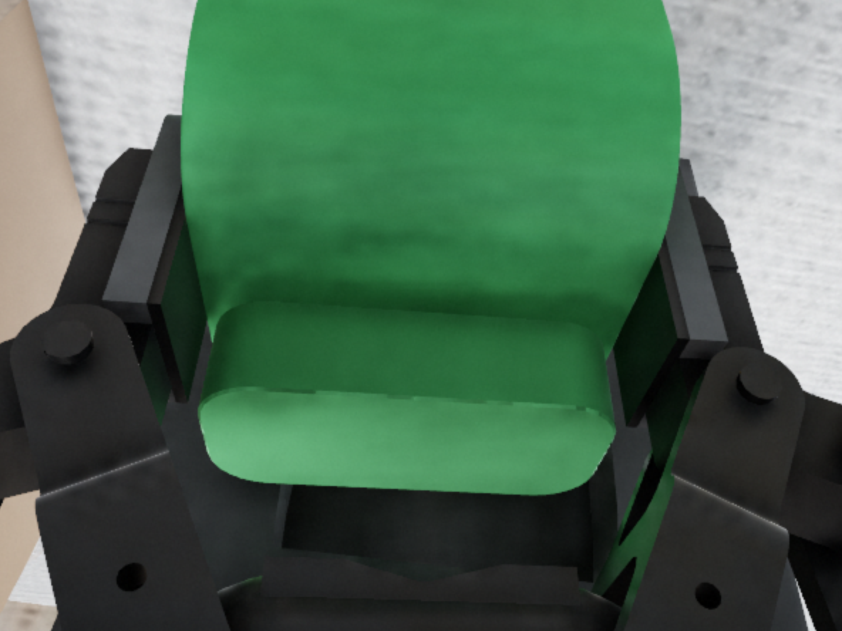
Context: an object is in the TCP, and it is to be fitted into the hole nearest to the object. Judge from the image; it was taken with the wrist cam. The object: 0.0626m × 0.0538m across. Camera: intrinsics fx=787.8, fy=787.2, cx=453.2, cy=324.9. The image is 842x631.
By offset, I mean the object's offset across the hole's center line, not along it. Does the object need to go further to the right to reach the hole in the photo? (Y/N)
Y
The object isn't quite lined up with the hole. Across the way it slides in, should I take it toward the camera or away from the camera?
toward
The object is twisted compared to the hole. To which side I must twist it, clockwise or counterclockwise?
Clockwise
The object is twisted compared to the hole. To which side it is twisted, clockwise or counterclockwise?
Counterclockwise
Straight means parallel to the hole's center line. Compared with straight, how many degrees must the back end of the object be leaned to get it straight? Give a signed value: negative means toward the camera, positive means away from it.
+5°
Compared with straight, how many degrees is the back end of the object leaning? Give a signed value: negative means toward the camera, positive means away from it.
-5°
